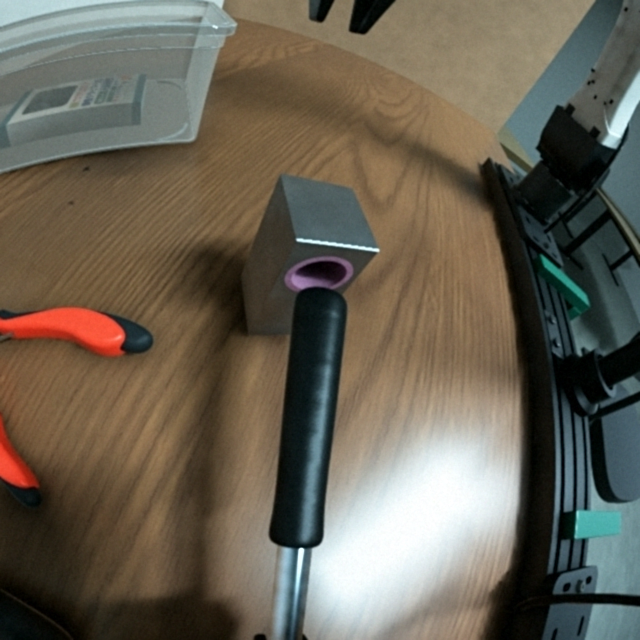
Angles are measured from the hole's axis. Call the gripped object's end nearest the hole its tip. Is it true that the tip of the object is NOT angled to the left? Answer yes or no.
yes
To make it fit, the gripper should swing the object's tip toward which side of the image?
Left
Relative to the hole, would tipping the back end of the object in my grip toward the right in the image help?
Yes
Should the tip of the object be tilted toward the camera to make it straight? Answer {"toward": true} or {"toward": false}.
{"toward": true}
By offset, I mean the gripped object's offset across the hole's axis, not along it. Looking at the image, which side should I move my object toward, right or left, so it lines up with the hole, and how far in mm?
Right, 1 mm
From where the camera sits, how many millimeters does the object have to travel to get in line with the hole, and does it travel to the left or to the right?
1 mm, to the right
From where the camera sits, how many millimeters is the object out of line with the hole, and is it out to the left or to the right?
1 mm, to the left
